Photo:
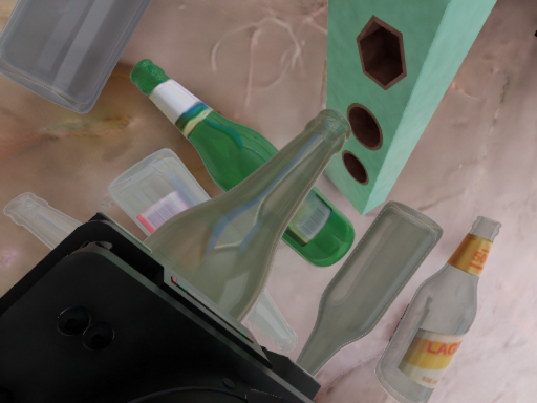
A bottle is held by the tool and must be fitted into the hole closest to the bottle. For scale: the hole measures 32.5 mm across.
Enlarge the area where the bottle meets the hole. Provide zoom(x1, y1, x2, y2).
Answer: zoom(210, 0, 430, 220)
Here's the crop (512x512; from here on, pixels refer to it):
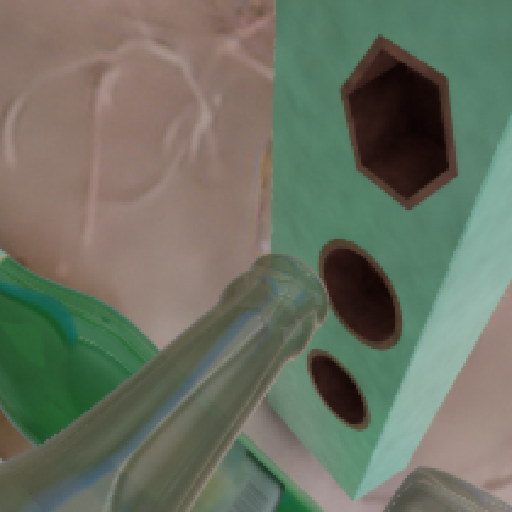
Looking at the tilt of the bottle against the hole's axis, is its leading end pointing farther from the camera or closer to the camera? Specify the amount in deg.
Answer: Farther, 10 degrees
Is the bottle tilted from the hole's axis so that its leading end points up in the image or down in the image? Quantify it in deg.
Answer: Up, 14 degrees
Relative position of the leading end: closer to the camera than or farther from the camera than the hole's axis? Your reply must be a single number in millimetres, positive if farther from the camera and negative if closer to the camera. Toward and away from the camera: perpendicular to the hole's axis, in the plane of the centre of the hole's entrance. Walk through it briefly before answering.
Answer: Leading end at [293, 287], hole at [357, 296]
Gap along the axis ≈ 19.1 mm
Pushed straight in, it lands at [346, 253]
Its miss has a component of 11.6 px closer to the camera
Scale that way ≈ 1.76 px/mm
Offset = 11.6 / 1.76 = 6.6 mm
So: -6.6
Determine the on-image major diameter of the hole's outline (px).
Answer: 105 px
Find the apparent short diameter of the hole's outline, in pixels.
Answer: 55 px
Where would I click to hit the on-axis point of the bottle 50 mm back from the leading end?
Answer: [185, 407]
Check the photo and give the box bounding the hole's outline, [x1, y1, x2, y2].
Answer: [323, 247, 395, 342]
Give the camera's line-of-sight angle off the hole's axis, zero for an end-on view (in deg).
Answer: 62 degrees
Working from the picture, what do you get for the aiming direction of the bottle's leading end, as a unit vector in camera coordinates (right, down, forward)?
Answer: [0.65, -0.73, 0.20]
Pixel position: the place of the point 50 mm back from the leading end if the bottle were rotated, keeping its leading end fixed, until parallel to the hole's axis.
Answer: [151, 376]
